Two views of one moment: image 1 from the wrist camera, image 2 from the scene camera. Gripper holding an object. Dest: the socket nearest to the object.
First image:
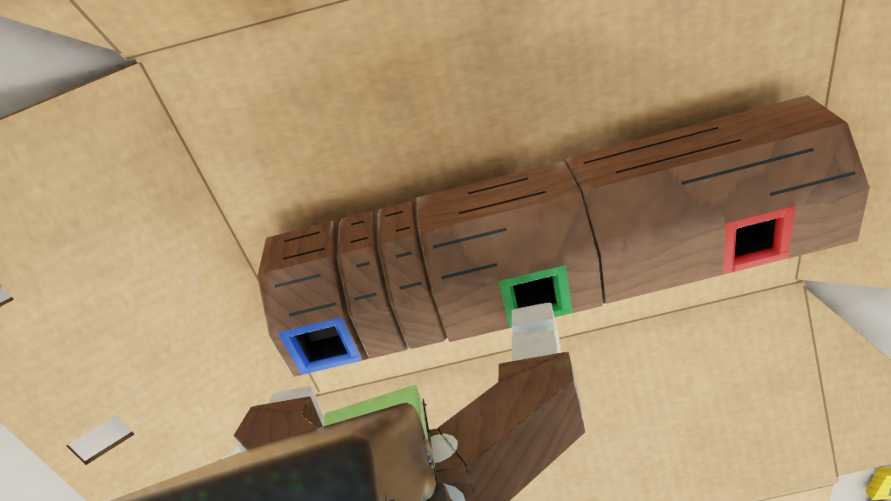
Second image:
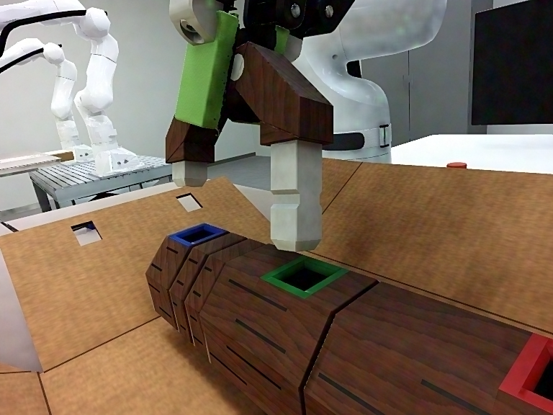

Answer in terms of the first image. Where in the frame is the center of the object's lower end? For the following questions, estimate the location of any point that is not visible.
x=534, y=317
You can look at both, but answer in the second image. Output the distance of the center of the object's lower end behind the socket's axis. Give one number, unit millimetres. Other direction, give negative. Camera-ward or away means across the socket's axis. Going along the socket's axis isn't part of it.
1.7
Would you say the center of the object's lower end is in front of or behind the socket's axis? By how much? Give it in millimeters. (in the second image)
1.7 mm behind
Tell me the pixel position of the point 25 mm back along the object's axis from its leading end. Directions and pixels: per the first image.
x=538, y=363
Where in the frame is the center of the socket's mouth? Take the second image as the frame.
x=304, y=274
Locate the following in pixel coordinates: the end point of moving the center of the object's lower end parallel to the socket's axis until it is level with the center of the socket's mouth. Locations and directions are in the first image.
x=529, y=300
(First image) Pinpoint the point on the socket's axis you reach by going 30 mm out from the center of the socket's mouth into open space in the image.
x=560, y=369
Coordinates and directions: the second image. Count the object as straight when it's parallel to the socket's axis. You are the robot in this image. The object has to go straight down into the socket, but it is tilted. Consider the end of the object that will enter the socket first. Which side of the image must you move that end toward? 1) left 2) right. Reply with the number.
2
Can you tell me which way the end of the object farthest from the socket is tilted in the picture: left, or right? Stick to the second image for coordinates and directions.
Right
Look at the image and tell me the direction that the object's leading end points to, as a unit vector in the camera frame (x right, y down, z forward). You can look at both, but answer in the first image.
[0.10, -0.39, 0.91]
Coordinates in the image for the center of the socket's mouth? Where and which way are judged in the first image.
x=536, y=297
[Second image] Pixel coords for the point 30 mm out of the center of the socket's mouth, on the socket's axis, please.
x=294, y=184
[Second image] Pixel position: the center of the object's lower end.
x=296, y=249
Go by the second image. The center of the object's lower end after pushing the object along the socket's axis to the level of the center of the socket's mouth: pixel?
x=298, y=272
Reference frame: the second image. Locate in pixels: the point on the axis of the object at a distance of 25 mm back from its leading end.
x=296, y=172
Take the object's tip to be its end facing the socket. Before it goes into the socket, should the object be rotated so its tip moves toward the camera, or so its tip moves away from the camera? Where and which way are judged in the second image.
It should be rotated so its tip moves away from the camera.
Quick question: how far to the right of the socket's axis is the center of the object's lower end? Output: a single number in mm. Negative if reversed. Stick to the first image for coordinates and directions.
-2.4
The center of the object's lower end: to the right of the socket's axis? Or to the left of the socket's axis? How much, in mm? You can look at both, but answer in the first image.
2.4 mm left
